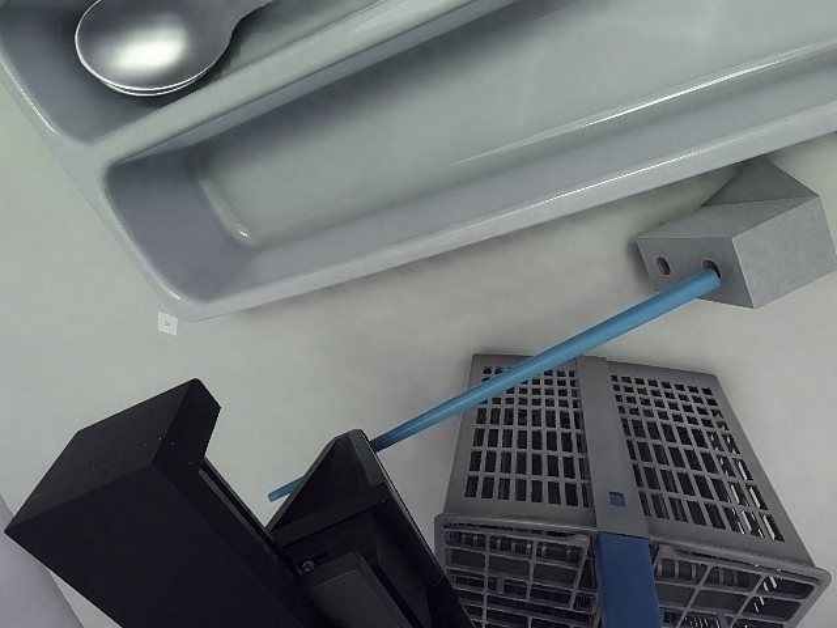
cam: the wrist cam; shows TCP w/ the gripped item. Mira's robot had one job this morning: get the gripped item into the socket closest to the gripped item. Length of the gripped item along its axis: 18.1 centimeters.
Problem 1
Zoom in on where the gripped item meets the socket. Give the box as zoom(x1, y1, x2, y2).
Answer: zoom(670, 220, 810, 360)
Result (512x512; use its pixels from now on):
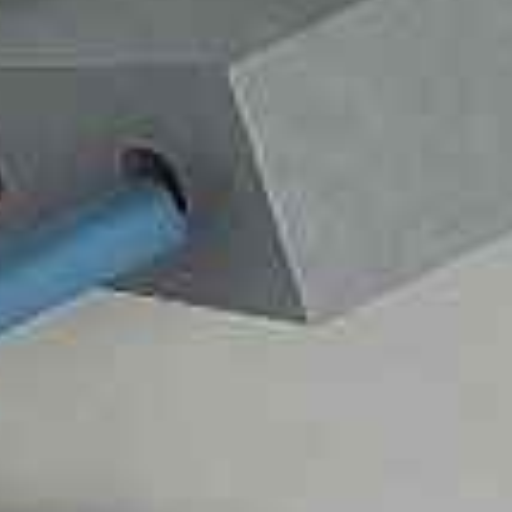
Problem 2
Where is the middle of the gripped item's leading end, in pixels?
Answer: (161, 211)
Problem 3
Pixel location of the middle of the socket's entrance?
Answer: (151, 185)
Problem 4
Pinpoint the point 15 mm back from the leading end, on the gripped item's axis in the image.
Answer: (30, 276)
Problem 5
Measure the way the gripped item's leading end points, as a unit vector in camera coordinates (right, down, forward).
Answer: [0.90, -0.44, 0.03]
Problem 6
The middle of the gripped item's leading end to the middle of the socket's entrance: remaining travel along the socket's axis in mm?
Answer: 4.6 mm
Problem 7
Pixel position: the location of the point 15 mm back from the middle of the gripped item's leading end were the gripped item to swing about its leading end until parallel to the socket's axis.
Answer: (30, 274)
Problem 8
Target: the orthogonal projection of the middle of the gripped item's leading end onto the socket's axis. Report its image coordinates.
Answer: (112, 203)
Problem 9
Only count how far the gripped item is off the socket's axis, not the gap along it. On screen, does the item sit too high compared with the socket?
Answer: No
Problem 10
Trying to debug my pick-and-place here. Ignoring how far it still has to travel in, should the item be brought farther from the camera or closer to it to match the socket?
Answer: Farther
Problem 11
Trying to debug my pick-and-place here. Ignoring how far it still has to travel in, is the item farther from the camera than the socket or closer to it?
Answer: Closer
